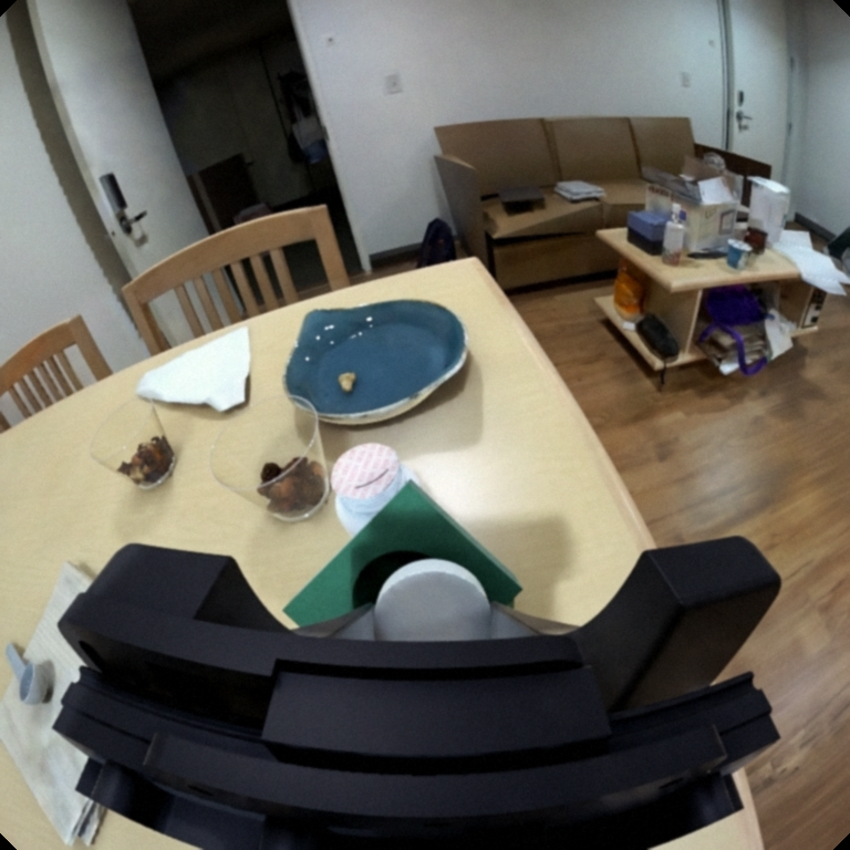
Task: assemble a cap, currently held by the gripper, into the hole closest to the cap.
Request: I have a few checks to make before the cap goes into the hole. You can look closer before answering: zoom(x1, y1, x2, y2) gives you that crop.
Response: zoom(300, 490, 570, 760)
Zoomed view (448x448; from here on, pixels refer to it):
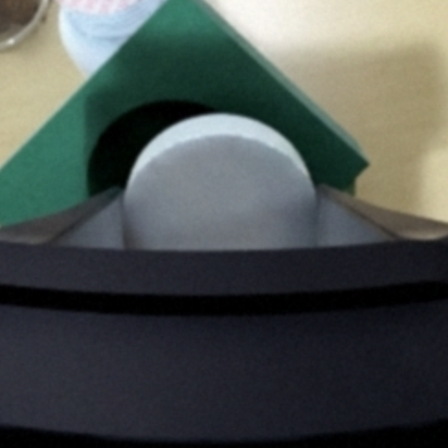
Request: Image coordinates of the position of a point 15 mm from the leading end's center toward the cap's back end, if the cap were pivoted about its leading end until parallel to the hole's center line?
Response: [219, 227]
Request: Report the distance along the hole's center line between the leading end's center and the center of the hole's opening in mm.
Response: 11 mm
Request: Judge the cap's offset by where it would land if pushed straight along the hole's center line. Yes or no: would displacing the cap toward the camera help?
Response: No
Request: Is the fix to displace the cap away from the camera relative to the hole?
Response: Yes
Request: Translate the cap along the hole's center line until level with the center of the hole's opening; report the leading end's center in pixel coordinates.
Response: [219, 183]
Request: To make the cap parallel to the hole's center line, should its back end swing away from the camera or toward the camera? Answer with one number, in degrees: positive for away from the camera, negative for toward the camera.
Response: 3
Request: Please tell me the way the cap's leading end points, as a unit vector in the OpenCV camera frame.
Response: [0.00, 0.09, 1.00]
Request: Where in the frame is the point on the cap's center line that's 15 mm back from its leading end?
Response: [220, 224]
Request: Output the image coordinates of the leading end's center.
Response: [219, 200]
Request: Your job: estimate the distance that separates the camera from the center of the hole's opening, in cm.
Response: 17.8 cm
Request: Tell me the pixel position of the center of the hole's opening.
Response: [175, 184]
